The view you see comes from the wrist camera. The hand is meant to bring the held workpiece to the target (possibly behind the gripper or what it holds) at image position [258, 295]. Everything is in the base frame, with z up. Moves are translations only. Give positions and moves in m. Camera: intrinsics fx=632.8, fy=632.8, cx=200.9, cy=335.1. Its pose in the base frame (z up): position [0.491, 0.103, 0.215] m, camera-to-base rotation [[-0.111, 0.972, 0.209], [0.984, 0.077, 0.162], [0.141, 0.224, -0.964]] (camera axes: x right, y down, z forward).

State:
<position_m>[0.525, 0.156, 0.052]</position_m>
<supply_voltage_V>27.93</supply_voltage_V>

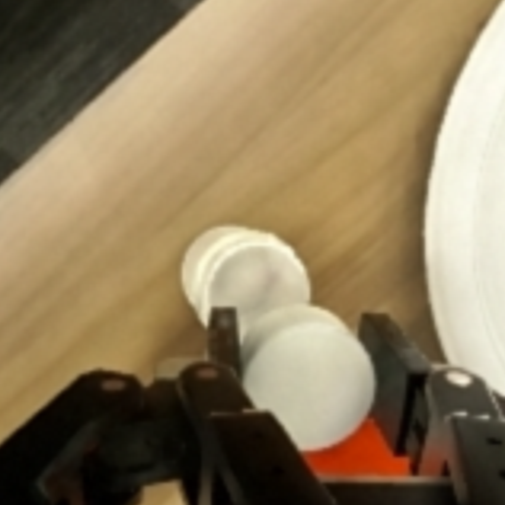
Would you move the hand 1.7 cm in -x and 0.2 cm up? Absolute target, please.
[0.508, 0.156, 0.054]
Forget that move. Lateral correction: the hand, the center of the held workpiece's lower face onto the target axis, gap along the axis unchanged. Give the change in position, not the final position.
[-0.016, -0.010, 0.000]
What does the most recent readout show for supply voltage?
27.93 V
